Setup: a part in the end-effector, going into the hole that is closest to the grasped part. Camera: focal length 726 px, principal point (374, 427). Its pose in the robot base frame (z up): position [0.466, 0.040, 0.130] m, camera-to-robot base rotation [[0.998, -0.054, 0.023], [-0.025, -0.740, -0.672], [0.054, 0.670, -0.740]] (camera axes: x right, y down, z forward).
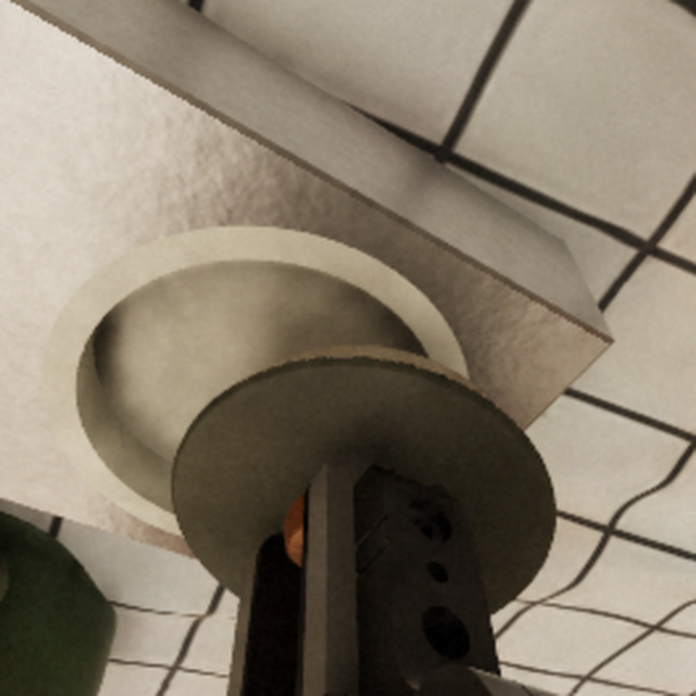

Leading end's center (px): (368, 472)
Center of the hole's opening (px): (262, 419)
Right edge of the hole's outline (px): (438, 421)
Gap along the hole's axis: 8.5 mm
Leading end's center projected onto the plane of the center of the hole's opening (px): (365, 438)
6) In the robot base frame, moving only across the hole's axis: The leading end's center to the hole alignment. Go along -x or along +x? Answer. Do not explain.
-x
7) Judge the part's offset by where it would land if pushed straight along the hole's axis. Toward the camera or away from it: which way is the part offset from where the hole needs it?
Away
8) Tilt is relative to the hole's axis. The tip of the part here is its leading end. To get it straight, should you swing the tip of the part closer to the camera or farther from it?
closer
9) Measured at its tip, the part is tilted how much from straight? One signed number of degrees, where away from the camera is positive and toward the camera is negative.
+4°
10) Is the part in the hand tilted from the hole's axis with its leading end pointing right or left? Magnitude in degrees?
9° right
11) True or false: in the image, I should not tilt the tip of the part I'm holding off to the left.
False
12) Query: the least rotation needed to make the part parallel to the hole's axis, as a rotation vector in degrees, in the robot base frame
[5, 9, 0]
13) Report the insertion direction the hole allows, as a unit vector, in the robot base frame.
[0.00, 0.00, -1.00]
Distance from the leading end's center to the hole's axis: 18.8 mm
